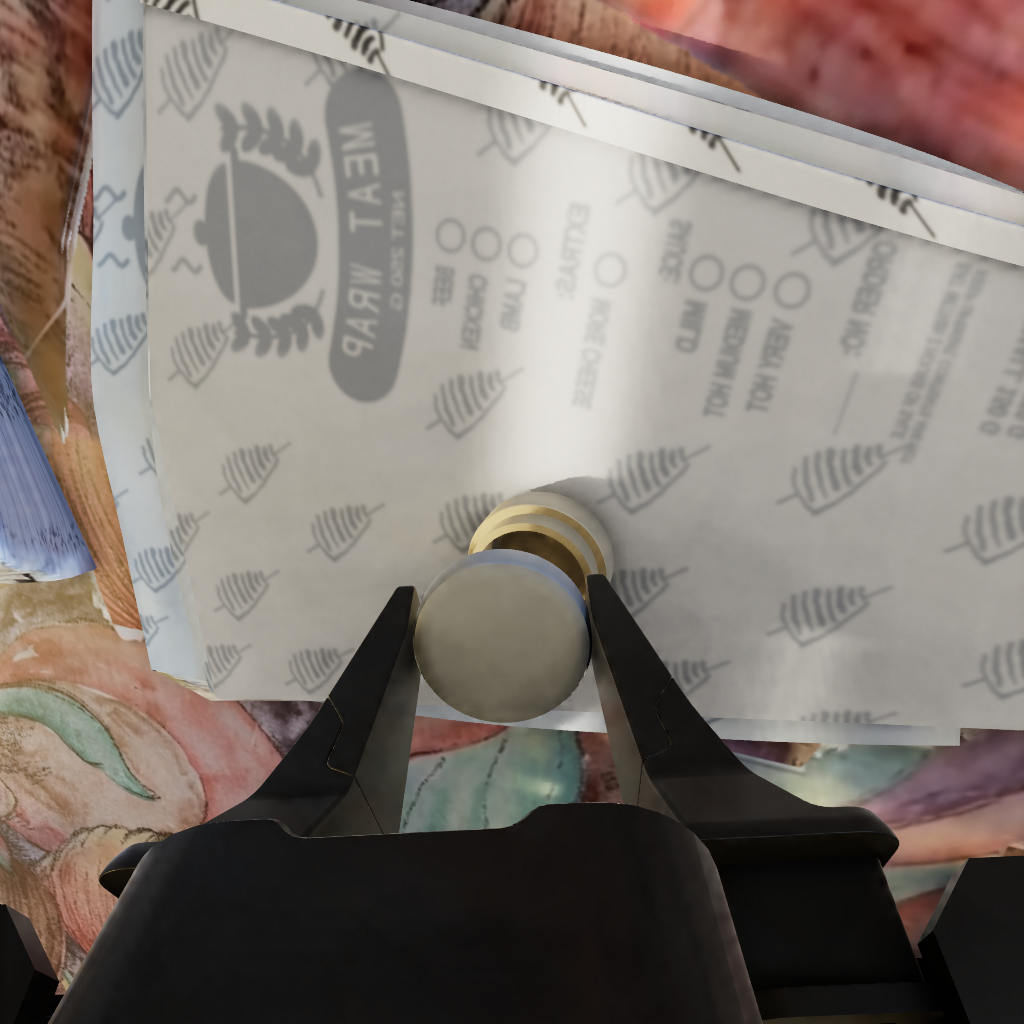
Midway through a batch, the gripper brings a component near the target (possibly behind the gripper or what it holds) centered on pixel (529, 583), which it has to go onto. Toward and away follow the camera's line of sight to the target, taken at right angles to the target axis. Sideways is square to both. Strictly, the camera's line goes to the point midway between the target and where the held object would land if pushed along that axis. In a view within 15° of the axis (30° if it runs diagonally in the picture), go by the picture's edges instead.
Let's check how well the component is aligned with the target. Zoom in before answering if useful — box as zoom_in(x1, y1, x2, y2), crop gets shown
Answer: zoom_in(380, 420, 670, 710)
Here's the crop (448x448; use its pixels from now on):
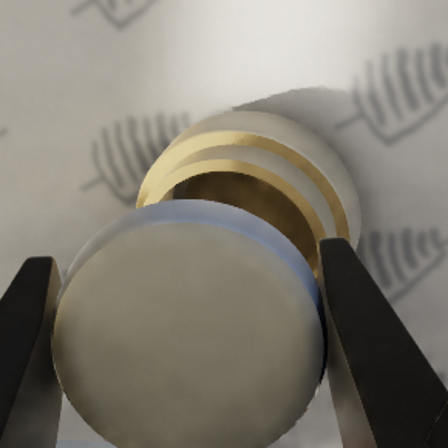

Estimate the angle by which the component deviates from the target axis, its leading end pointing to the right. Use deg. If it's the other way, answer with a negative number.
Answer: -10

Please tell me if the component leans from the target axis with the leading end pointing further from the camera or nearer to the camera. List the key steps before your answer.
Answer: Leading end at (191, 323)
10 mm back along its center line: (186, 355)
If it were straight, that would be at (170, 359)
The difference has a component of 9.8 px nearer to the camera
At about 5.92 px/mm, that's 9.8 / 5.92 = 1.7 mm
Its rear end leans asin(1.7 / 10) = 10° that way, so its leading end points further from the camera
Final answer: Further
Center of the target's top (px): (230, 253)
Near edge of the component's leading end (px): (250, 211)
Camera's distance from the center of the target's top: 18.5 cm
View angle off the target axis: 30 deg
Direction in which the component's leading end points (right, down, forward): [0.05, -0.29, 0.96]

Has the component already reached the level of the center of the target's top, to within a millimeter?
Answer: No
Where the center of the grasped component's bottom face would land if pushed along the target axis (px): (232, 251)
